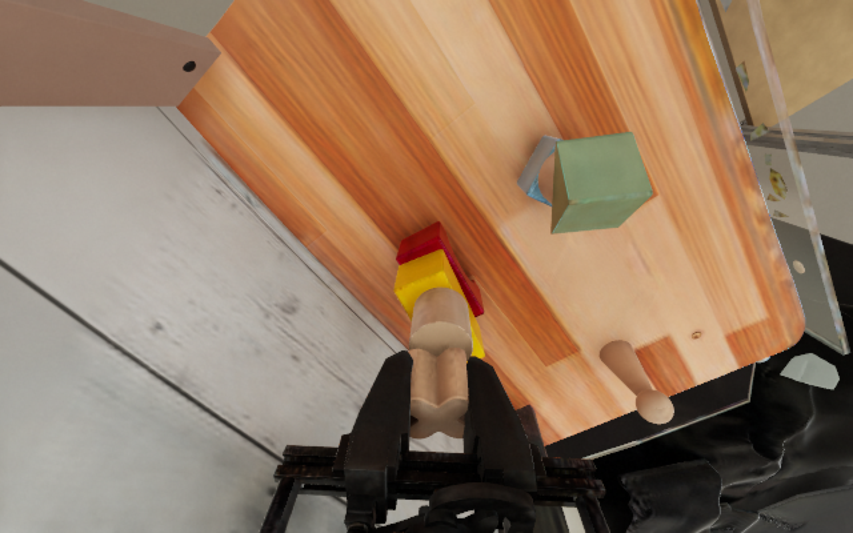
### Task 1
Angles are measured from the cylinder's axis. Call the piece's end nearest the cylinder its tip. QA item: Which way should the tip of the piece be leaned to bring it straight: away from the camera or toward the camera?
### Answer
The tip should be leaned 4.7° away from the camera.
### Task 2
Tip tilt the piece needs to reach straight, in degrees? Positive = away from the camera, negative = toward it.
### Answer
+4.7°
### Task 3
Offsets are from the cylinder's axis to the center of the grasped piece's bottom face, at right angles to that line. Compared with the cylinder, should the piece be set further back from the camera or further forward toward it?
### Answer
Further forward
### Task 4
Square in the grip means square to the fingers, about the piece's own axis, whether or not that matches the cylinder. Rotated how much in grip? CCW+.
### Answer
+6.5°
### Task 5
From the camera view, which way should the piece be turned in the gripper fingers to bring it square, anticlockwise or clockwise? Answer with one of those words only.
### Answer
clockwise
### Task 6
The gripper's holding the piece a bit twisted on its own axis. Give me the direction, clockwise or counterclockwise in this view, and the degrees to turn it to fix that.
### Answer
Clockwise, 6.5°
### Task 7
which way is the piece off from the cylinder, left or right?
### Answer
left
